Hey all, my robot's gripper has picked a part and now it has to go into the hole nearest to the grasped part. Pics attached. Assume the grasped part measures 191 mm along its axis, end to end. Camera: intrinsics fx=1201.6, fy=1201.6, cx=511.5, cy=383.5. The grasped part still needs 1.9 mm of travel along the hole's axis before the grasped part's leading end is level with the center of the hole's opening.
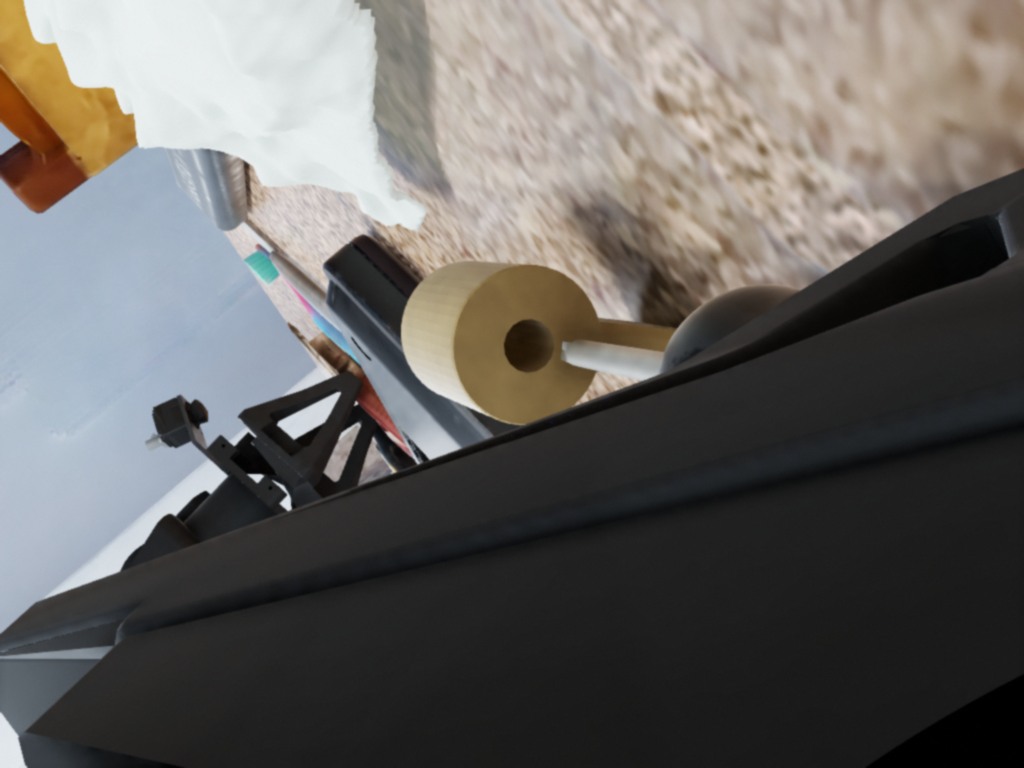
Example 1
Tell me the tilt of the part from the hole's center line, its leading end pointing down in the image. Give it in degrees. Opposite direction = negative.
1
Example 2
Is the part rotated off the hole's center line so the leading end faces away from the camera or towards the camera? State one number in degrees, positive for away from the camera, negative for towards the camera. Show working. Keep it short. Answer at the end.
If it were straight, the part would be seen about 23° from end-on
It's seen about 17° from end-on
Its tail end leans 23 - 17 = 6° towards the camera, so its leading end points away from the camera
Final answer: 6
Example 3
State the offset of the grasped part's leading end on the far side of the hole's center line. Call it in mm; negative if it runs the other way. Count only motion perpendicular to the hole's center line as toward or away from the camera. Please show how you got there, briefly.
Leading end at (564, 350), hole at (529, 345)
Gap along the axis ≈ 1.9 mm
Pushed straight in, it lands at (560, 349)
Its miss has a component of 31.3 px away from the camera
Scale that way ≈ 4.77 px/mm
Offset = 31.3 / 4.77 = 6.6 mm
Final answer: 6.6
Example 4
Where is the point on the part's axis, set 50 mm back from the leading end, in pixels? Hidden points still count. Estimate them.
(655, 366)
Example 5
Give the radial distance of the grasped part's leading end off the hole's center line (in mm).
6.6 mm
